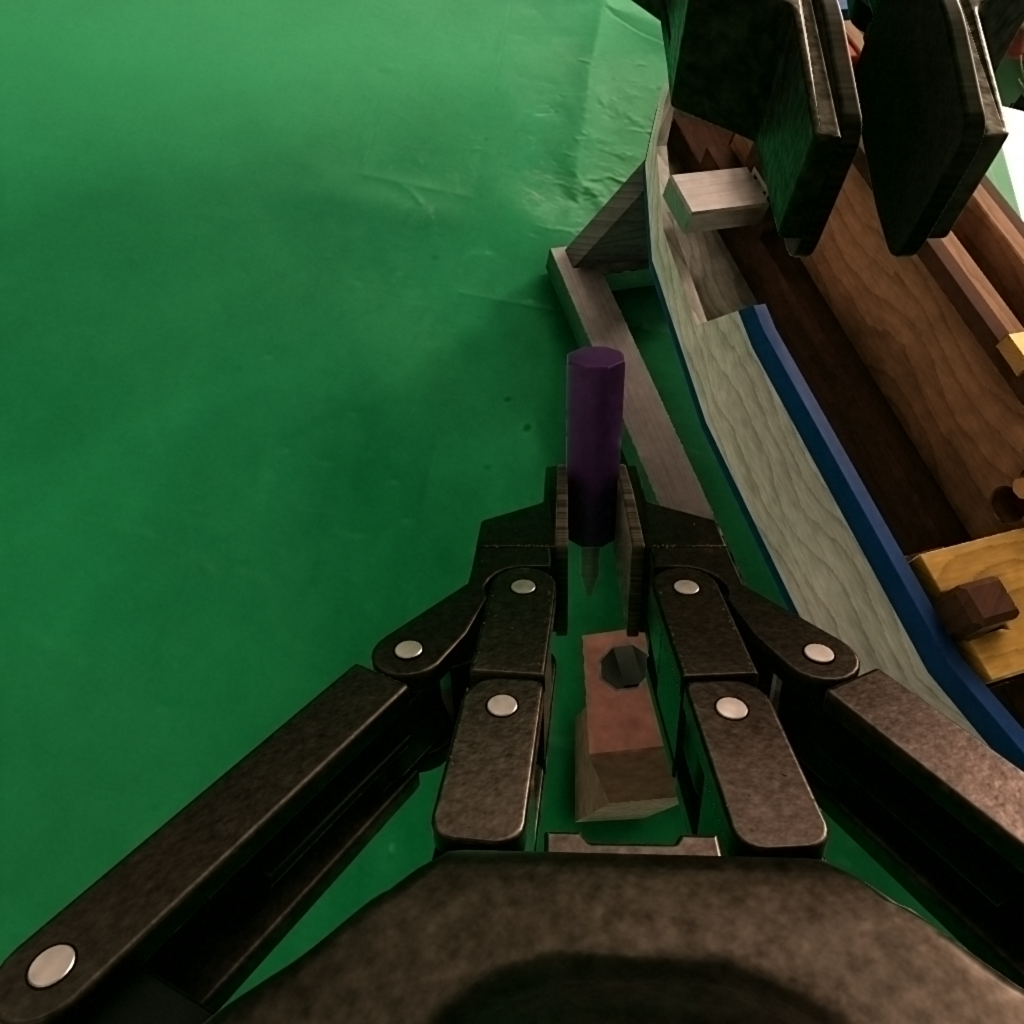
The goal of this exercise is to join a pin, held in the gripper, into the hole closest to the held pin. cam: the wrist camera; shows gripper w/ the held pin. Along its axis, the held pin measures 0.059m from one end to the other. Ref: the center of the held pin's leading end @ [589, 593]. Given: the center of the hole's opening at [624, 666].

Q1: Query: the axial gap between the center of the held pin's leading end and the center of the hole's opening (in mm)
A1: 31.5

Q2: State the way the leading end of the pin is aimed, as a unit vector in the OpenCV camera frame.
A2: [0.03, 0.83, 0.55]

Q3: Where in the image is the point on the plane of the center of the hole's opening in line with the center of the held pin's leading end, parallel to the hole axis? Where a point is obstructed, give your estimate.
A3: [611, 662]

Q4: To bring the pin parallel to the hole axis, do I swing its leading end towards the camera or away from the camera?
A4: away

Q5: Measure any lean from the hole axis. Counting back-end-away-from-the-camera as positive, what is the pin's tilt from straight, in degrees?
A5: 12 degrees

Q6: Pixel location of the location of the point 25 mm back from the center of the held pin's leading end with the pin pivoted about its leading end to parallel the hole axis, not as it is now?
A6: [567, 525]

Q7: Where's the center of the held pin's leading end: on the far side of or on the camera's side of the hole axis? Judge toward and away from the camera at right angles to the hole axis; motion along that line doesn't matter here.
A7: far side

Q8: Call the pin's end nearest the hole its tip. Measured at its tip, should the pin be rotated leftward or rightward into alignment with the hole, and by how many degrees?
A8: Rightward, 15°

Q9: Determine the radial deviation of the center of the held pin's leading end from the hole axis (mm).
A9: 3.7
